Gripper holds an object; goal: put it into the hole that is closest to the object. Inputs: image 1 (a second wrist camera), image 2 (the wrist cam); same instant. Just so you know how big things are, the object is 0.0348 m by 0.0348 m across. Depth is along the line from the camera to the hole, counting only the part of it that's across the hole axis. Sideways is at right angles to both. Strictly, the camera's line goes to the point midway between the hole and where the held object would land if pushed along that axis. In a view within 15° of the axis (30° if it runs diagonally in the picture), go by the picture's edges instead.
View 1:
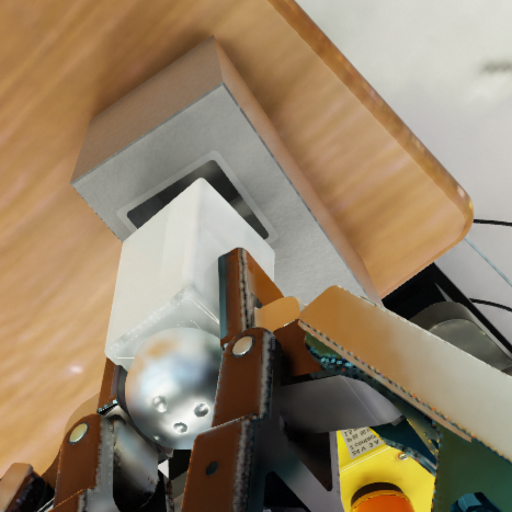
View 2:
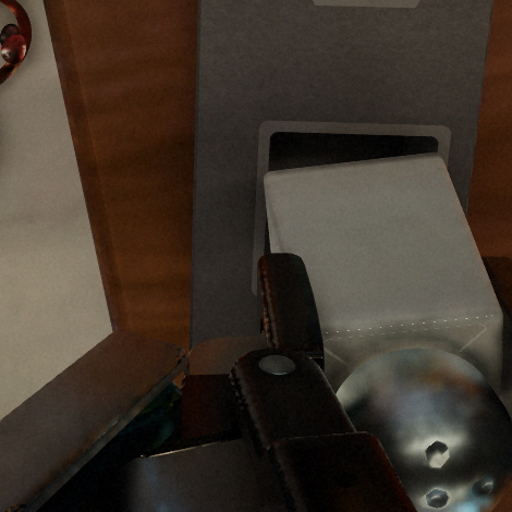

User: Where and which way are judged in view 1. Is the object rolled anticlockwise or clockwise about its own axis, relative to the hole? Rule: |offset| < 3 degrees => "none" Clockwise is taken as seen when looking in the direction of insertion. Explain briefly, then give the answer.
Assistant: Across its leading end, its midline runs from (160, 209) to (234, 282)
Matched to the hole, that would run from (166, 204) to (228, 287)
So it's rolled about 9° anticlockwise
=> Anticlockwise
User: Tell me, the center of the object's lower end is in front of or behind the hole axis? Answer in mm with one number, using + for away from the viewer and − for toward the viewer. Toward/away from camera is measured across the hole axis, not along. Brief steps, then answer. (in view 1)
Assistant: View 1: leading end at (198, 247), hole at (198, 225)
View 2: leading end at (356, 239), hole at (347, 214)
Let g be the gap along the axis, d the offset away from view 1's camera, and s the offset to the right in view 1
s ≈ -0.5 mm
In view 1 it looks 6.9 mm out along the axis: 0.5 g + 0.86 d = 6.9
In view 2 it looks 5.4 mm out along the axis: 0.32 g - 0.55 d - 0.77 s = 5.4
Solving: g = 14.7 mm, d = -0.5 mm
=> -0.5
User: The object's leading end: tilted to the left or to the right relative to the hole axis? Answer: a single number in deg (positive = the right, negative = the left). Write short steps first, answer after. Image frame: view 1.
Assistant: Leading end at (198, 247)
50 mm back along its center line: (188, 341)
If it were straight, that would be at (204, 354)
The difference has a component of 15.5 px to the left
At about 4.05 px/mm, that's 15.5 / 4.05 = 3.8 mm
Its tail end leans asin(3.8 / 50) = 4° that way, so its leading end points to the right
=> 4
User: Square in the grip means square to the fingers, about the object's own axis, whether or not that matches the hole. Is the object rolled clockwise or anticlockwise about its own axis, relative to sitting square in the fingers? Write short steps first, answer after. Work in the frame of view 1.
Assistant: Across its leading end, its midline runs from (160, 209) to (234, 282)
Square in the fingers, that would run from (165, 205) to (229, 286)
So it's rolled about 7° anticlockwise
=> Anticlockwise
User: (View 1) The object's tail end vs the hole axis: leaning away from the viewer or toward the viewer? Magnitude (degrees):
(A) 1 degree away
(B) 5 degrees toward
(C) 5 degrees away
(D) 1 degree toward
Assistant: B
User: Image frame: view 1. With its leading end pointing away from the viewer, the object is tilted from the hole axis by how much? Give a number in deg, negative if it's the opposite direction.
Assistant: 5
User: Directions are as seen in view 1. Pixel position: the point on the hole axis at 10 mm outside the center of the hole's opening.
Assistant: (199, 240)
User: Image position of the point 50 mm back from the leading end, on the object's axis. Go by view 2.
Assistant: (398, 376)
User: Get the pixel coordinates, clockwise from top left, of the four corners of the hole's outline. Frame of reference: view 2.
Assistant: (270, 131), (439, 136), (421, 292), (262, 286)
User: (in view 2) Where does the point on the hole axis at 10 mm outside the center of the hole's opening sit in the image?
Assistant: (353, 228)
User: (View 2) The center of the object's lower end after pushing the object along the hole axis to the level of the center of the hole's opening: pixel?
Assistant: (348, 217)
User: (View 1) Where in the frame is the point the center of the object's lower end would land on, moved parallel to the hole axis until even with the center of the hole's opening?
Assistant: (197, 223)
